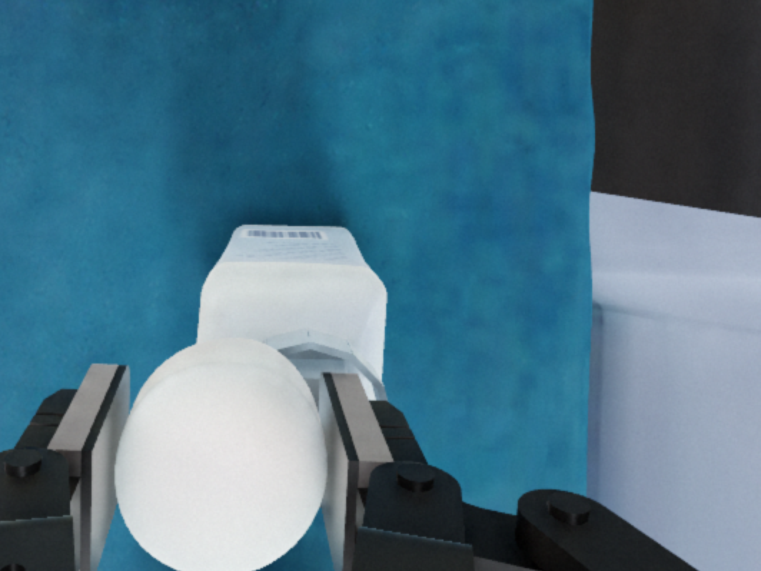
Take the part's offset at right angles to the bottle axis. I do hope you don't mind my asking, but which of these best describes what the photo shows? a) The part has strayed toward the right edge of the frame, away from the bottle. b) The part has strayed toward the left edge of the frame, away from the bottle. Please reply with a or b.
b
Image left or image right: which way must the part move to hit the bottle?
Image right
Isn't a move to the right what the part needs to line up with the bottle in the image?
Yes
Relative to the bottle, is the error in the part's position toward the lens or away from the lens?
Toward the lens
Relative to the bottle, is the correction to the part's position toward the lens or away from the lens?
Away from the lens
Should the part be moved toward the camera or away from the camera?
away from the camera
